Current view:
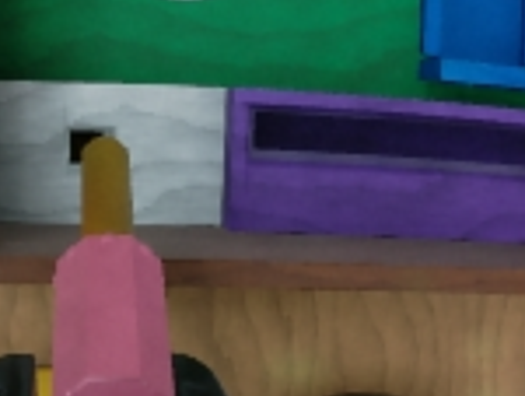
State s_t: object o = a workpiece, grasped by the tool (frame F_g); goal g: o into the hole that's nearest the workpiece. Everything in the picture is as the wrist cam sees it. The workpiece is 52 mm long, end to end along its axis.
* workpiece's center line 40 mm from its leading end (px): x=110, y=340
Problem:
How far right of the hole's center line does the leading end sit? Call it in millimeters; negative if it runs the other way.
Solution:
-0.5
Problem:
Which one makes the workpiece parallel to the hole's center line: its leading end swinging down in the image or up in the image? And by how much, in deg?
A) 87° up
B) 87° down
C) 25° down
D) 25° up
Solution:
C
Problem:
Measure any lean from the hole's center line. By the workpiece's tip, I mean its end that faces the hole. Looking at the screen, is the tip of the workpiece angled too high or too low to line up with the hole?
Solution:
Too high
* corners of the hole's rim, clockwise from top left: x=66, y=127, x=113, y=128, x=112, y=174, x=66, y=174
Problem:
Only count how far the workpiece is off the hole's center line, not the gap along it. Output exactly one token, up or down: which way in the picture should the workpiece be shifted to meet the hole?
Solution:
down
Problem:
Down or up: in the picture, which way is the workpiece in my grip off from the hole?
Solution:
up
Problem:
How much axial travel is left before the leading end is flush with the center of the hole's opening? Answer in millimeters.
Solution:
Unclear from nearly end-on: about 30 to 49 mm. A side view would help.
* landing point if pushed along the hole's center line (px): x=87, y=133
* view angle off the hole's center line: 5°
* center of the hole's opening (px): x=89, y=151
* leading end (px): x=104, y=146
